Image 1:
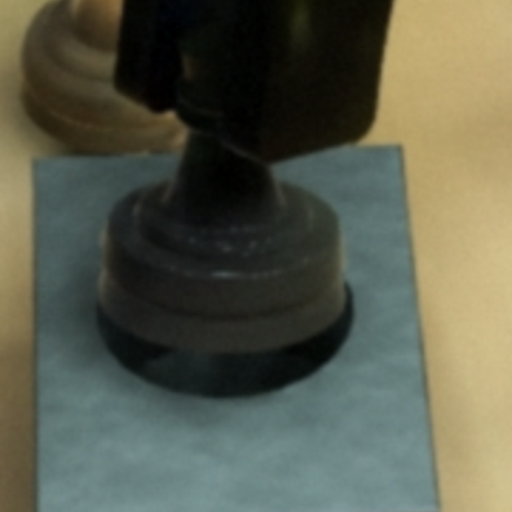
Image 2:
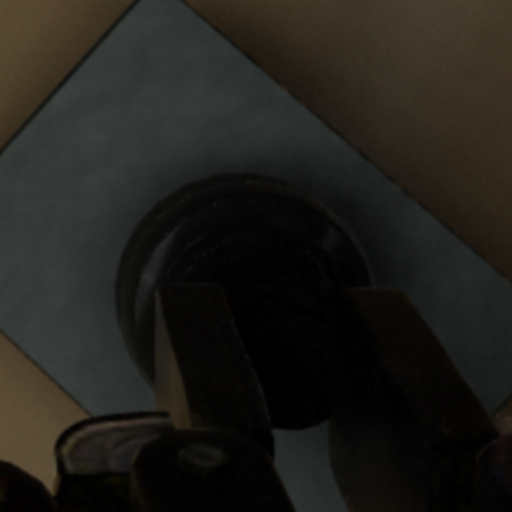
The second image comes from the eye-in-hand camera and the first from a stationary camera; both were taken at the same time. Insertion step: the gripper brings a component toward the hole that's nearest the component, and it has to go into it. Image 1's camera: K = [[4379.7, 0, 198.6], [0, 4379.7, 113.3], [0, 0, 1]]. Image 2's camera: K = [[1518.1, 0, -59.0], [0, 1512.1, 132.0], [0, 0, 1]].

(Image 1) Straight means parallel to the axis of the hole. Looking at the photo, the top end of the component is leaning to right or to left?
right
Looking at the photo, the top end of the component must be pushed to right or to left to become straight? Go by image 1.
left
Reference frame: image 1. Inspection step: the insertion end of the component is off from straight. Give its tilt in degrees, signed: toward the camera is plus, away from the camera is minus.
14.5°
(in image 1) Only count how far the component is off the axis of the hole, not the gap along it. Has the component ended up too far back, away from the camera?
No
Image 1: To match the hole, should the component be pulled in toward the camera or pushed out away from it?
Pushed out
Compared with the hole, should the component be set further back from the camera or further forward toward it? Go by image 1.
Further back
